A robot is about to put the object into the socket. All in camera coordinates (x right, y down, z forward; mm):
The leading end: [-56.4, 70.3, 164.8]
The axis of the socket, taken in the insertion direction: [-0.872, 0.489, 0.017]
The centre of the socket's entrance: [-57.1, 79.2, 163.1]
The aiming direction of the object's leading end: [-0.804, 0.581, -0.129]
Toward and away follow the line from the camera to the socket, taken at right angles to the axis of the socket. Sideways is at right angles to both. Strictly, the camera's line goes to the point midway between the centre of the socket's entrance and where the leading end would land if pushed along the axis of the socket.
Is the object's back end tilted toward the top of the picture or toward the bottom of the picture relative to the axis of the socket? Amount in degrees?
Up, 8 degrees
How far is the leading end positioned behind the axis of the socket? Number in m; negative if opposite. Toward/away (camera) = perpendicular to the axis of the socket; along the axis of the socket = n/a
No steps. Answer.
0.0001
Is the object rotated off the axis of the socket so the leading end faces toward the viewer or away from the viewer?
Toward
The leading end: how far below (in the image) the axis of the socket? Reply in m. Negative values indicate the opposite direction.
-0.0076
